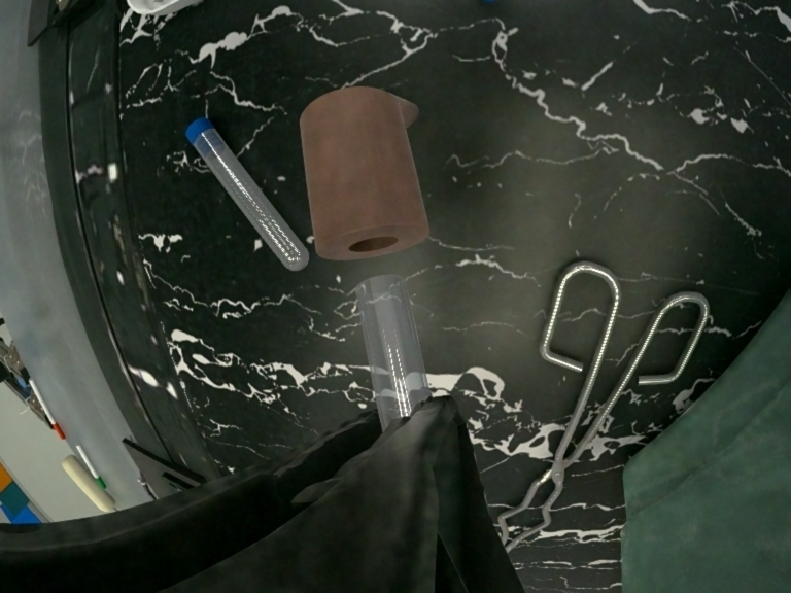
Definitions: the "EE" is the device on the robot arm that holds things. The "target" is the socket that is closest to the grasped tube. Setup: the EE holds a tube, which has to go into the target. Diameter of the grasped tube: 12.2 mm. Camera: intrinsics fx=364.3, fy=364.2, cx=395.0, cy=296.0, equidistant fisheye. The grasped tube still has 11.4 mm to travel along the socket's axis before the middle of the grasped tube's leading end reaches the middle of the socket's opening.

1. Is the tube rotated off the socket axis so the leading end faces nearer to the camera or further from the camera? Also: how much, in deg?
14° further
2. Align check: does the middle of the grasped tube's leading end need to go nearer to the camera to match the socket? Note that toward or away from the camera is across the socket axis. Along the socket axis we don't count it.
no
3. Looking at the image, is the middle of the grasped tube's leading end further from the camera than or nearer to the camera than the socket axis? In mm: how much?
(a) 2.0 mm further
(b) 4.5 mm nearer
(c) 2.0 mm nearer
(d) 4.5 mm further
b
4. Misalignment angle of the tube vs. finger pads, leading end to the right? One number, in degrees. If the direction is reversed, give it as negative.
0
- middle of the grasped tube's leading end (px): [380, 285]
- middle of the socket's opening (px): [373, 244]
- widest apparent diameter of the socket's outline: 50 px
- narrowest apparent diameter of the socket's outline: 13 px
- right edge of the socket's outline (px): [398, 240]
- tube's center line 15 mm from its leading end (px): [392, 345]
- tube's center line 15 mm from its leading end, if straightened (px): [392, 346]
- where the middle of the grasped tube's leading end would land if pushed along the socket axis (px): [371, 240]
